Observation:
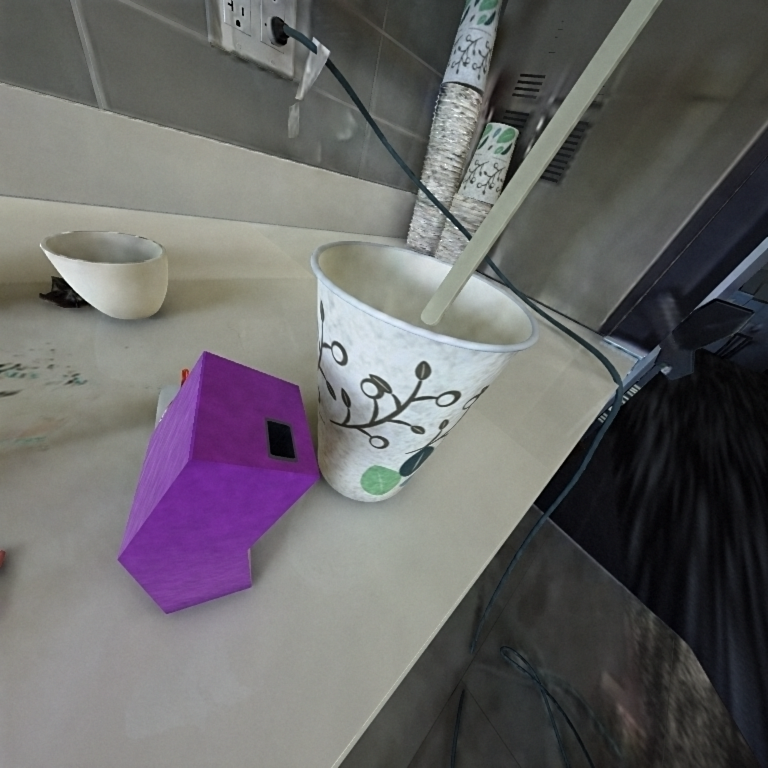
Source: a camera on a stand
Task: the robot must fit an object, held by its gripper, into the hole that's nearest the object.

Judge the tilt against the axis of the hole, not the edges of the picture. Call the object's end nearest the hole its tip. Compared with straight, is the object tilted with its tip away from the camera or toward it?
It's tilted with its tip toward the camera.
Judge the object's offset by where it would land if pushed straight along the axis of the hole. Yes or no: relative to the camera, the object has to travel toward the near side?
Yes
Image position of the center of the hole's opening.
(280, 439)
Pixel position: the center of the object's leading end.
(426, 323)
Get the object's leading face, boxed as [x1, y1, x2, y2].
[417, 318, 434, 329]
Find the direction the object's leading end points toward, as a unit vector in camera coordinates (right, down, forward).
[-0.55, 0.81, 0.21]
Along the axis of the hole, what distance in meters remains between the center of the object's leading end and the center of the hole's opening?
0.0489 m
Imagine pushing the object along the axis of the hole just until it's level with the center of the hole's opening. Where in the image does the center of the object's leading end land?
(311, 447)
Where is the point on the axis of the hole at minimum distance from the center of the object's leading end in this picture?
(399, 300)
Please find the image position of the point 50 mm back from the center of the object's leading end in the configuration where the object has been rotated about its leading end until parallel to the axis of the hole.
(612, 121)
